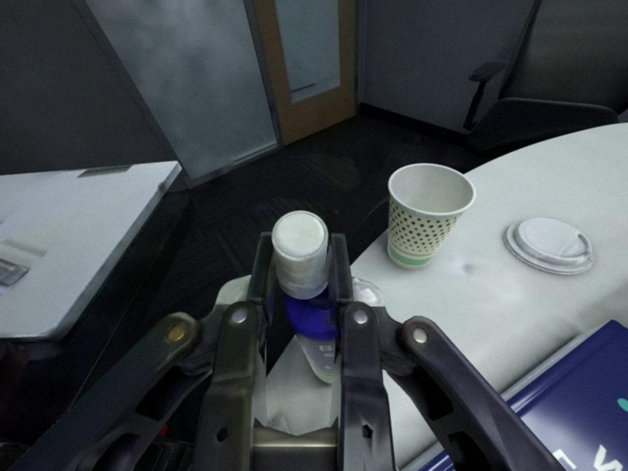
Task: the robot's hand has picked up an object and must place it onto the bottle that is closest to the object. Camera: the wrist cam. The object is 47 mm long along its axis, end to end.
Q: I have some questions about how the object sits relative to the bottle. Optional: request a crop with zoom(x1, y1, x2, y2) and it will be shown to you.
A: zoom(220, 170, 410, 360)
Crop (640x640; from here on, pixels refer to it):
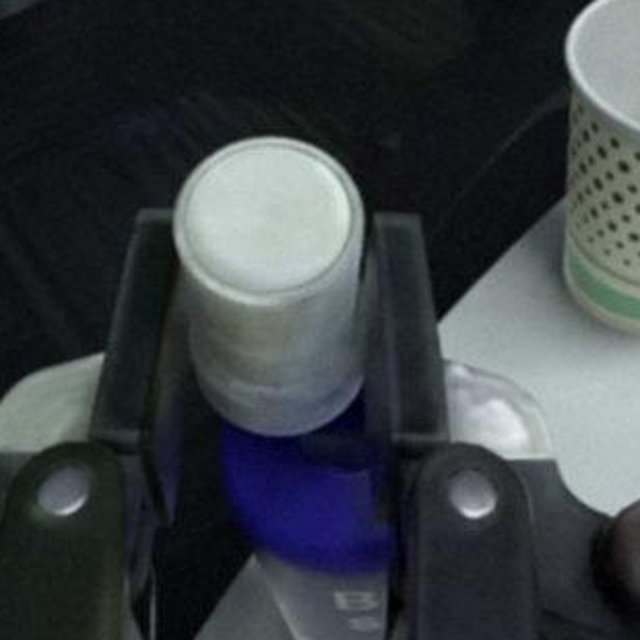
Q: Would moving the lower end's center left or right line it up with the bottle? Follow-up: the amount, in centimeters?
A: 0.81 cm right
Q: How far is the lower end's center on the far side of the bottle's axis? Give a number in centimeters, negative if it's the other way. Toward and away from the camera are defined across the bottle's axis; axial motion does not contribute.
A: +0.17
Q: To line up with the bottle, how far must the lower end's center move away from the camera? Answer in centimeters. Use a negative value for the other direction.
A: -0.17
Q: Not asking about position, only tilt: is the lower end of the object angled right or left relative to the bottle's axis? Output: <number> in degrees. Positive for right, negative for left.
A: -4
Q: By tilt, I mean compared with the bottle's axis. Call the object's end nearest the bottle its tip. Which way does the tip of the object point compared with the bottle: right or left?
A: Left
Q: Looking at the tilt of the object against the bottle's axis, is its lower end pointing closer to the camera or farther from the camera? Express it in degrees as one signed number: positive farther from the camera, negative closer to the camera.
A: +16
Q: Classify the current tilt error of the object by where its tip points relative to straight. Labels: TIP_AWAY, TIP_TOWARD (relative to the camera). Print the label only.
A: TIP_AWAY
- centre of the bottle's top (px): (336, 377)
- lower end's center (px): (280, 348)
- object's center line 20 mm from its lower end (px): (277, 303)
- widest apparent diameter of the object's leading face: 176 px
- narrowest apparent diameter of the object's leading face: 166 px
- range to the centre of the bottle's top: 13.7 cm
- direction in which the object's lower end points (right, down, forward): [-0.01, 0.46, 0.89]
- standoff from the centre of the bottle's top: 0.99 cm
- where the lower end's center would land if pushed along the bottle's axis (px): (289, 379)
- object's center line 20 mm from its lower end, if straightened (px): (260, 272)
